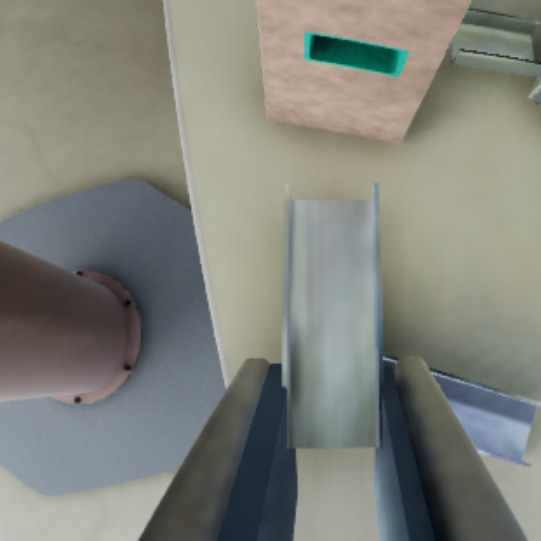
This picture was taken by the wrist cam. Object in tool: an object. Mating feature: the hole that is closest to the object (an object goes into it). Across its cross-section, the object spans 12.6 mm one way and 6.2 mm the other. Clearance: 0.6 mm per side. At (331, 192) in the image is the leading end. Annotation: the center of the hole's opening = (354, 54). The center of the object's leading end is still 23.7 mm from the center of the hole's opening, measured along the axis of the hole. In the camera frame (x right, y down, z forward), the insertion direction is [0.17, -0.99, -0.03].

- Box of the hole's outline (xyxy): [308, 34, 402, 74]
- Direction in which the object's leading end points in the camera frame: [-0.01, -1.00, 0.08]
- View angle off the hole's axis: 57°
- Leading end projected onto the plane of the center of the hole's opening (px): (358, 54)
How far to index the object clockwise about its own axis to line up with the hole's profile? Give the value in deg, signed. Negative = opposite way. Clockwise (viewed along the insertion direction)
4
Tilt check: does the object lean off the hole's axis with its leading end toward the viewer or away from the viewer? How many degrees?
Away, 7°
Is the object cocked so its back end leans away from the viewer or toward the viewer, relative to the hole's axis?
Toward
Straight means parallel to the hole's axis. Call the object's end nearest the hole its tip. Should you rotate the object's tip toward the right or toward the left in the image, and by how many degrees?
Toward the right, 10°
